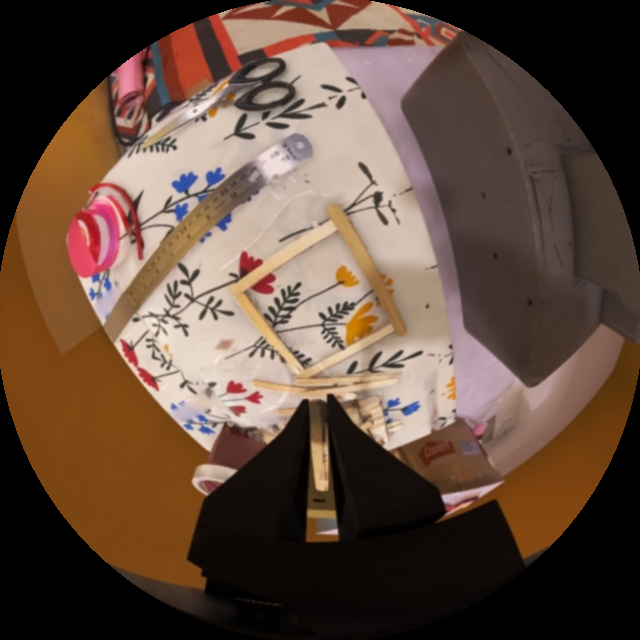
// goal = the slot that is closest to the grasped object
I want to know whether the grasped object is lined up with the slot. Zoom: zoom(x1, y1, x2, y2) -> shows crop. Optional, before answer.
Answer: zoom(270, 440, 370, 540)
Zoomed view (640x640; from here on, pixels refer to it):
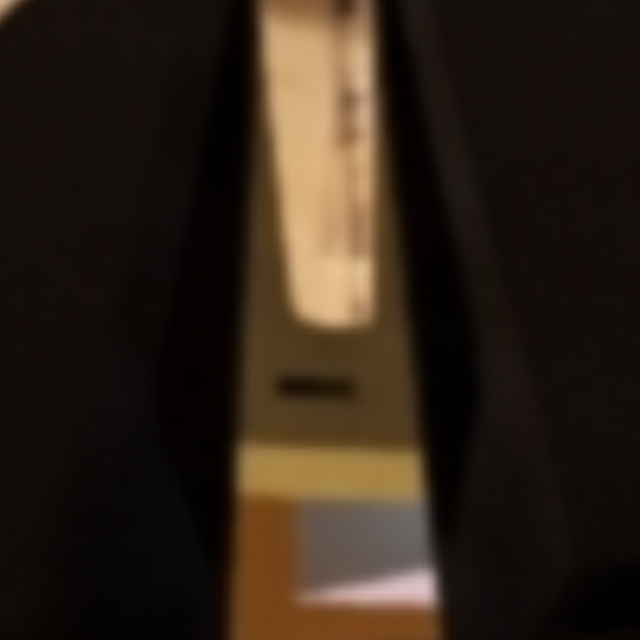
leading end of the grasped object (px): (333, 321)
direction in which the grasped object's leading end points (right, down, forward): [0.02, 0.90, 0.43]
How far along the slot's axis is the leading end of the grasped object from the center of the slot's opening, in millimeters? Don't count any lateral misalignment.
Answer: Unclear from this far: roughly 26 to 51 mm. A closer look would help.
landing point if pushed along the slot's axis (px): (307, 389)
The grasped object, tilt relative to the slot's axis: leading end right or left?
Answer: right
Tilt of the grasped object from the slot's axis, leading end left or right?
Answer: right
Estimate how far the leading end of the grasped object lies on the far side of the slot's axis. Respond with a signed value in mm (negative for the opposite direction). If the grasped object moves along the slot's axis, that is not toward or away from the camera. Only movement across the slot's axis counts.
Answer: -0.7
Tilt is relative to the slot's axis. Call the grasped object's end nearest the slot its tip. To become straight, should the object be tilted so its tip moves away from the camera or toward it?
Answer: It should be tilted so its tip moves toward the camera.
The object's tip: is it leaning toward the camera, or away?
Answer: away
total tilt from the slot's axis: 9 deg
